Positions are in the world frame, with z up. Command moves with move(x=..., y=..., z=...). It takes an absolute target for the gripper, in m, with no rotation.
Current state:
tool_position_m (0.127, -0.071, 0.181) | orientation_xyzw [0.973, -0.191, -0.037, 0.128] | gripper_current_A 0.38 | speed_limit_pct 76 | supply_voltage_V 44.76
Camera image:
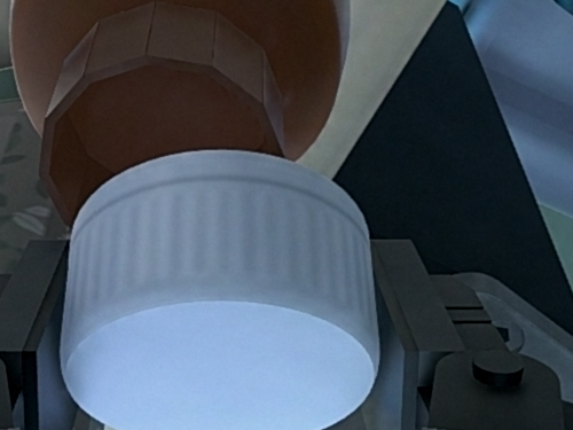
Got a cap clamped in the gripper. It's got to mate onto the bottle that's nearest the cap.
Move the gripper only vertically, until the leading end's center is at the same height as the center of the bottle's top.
move(x=0.127, y=-0.071, z=0.174)

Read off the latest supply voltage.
44.76 V

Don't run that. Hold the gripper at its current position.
move(x=0.127, y=-0.071, z=0.181)
